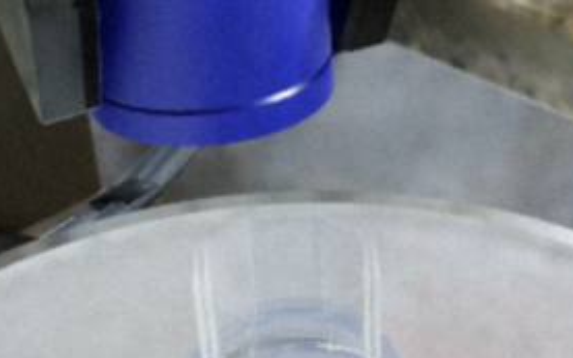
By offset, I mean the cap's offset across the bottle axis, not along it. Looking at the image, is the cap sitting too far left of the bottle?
Yes
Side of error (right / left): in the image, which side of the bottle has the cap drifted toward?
Left
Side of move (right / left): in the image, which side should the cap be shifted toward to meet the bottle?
Right
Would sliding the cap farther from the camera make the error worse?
Yes
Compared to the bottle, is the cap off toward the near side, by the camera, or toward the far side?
Toward the far side, 13.4 mm.
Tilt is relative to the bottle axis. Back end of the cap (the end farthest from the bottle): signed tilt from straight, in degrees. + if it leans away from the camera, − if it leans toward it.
3°
